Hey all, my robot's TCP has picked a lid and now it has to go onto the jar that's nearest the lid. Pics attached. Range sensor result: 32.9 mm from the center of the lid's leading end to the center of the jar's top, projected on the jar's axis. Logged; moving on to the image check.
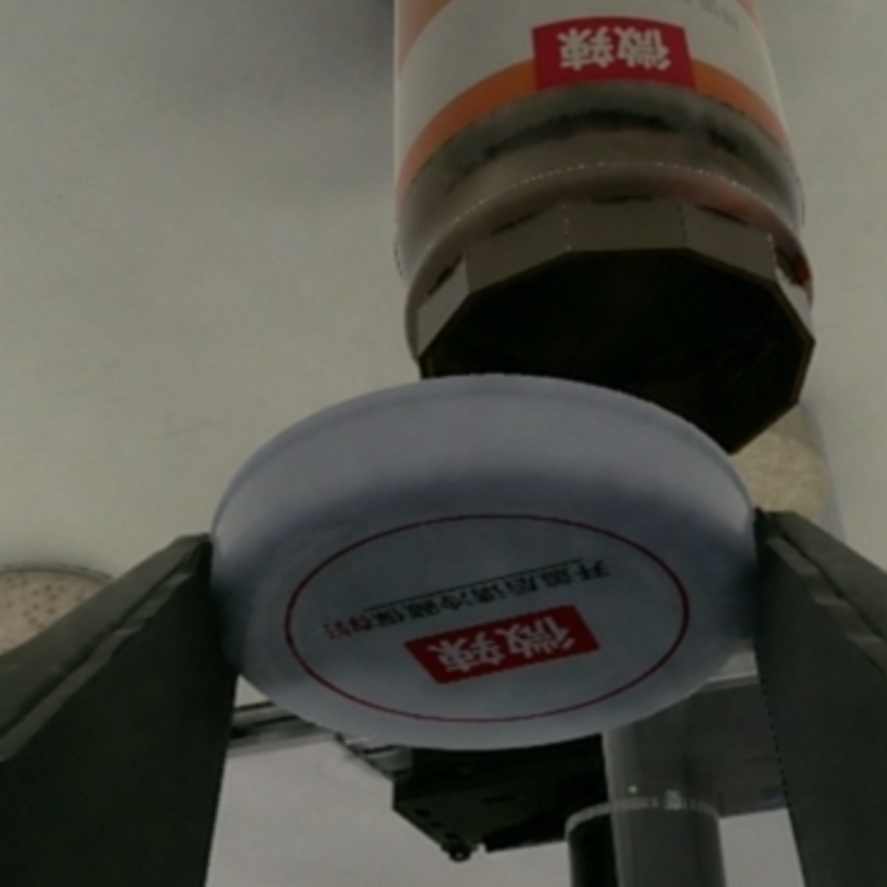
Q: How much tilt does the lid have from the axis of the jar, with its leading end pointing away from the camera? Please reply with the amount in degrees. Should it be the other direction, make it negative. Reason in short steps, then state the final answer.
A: If it were straight, the lid would be seen about 60° from end-on
It's seen about 56° from end-on
Its back end leans 60 - 56 = 4° nearer to the camera, so its leading end points further from the camera
Answer: 4
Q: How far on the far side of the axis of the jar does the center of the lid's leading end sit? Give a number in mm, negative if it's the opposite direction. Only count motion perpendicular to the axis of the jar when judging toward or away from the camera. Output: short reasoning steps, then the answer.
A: Leading end at [485, 550], jar at [614, 382]
Gap along the axis ≈ 32.9 mm
Pushed straight on, it lands at [477, 331]
Its miss has a component of 61.6 px nearer to the camera
Scale that way ≈ 4.54 px/mm
Offset = 61.6 / 4.54 = 13.6 mm
Answer: -13.6
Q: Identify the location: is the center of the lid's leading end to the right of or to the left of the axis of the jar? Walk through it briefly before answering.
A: Leading end at [485, 550], jar at [614, 382]
Gap along the axis ≈ 32.9 mm
Pushed straight on, it lands at [477, 331]
Its miss has a component of 133.2 px to the left
Scale that way ≈ 7.37 px/mm
Offset = 133.2 / 7.37 = 18.1 mm
Answer: left
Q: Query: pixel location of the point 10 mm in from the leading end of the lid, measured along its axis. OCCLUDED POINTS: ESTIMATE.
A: [488, 624]
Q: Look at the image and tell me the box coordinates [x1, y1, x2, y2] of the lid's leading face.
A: [212, 371, 753, 678]
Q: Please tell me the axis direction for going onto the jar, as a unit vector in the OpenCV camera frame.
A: [-0.06, -0.83, 0.56]
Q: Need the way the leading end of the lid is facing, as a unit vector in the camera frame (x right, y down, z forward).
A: [-0.05, -0.79, 0.62]
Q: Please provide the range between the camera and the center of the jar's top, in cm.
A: 18.0 cm
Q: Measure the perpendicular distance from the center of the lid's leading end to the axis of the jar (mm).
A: 22.6 mm
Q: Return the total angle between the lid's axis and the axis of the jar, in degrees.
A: 4 deg
